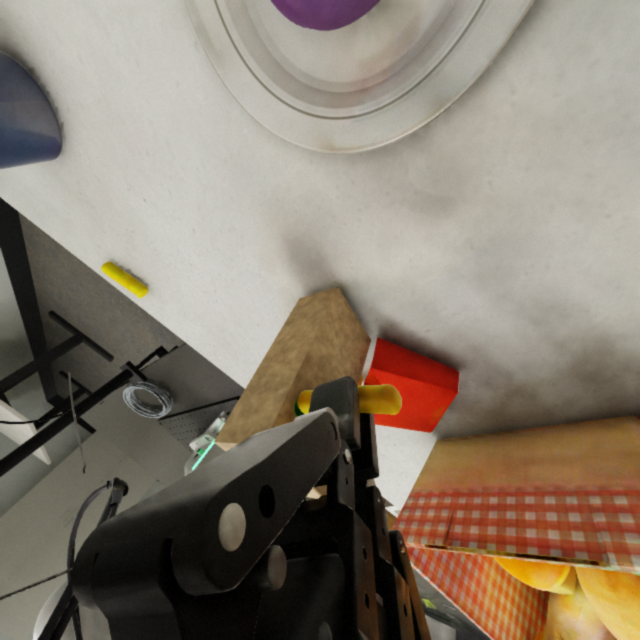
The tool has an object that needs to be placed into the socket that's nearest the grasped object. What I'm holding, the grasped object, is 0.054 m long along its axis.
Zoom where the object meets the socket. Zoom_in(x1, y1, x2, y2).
zoom_in(290, 330, 410, 450)
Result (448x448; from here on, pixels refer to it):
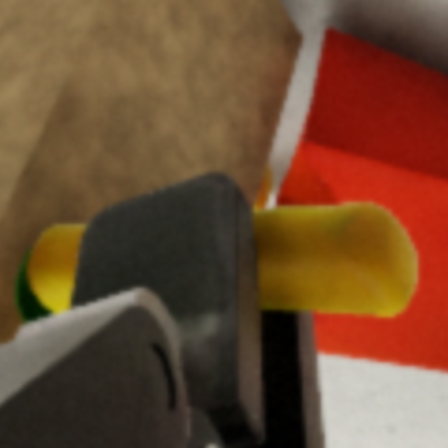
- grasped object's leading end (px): (49, 274)
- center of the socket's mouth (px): (51, 297)
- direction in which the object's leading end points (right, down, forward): [-0.79, 0.19, 0.58]
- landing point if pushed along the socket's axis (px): (44, 274)

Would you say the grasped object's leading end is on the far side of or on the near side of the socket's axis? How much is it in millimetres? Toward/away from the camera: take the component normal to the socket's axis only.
near side, 1.6 mm

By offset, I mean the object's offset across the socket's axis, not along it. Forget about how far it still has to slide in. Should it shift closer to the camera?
No

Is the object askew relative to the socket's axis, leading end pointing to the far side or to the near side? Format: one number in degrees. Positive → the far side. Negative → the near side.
+1

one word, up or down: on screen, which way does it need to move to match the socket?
down
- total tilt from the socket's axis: 1 deg
